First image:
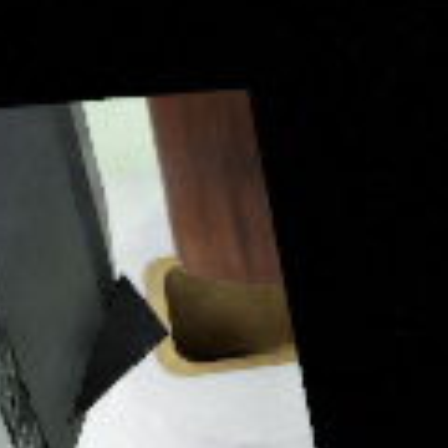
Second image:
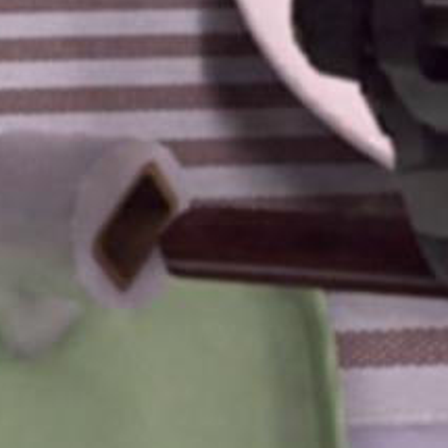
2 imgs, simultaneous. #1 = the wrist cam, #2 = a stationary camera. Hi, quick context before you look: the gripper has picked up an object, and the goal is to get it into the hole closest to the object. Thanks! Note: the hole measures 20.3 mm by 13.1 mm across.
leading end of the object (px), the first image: (249, 256)
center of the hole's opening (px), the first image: (251, 305)
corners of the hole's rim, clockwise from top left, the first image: (160, 268), (324, 246), (345, 343), (176, 366)
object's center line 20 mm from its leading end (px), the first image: (237, 174)
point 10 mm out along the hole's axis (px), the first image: (255, 268)
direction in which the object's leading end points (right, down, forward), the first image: [0.13, 0.50, 0.86]
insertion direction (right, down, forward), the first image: [0.02, 0.51, 0.86]
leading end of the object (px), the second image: (172, 239)
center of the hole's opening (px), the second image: (137, 225)
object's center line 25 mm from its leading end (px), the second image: (285, 249)
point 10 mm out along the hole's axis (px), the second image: (176, 232)
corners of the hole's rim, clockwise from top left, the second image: (148, 167), (173, 209), (126, 284), (96, 244)
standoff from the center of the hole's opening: 7.5 mm
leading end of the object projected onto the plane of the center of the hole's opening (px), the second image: (143, 234)
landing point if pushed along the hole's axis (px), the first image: (247, 284)
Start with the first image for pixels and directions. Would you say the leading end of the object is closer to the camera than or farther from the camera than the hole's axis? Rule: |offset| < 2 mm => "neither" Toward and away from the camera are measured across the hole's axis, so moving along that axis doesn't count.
farther
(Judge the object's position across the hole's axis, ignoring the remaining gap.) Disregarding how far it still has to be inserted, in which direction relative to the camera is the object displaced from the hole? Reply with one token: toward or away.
away
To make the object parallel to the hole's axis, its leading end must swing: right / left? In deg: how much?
6 degrees left
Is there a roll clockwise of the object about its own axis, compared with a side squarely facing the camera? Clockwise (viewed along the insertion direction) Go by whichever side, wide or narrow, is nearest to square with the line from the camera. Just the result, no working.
yes
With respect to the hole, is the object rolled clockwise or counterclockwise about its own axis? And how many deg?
19 degrees clockwise
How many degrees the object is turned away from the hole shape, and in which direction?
19° clockwise
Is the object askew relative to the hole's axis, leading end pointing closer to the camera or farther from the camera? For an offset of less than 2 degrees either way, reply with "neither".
neither
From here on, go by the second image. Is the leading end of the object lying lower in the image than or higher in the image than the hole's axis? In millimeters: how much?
1.5 mm lower
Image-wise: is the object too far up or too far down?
Too far down
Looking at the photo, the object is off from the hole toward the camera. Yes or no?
No
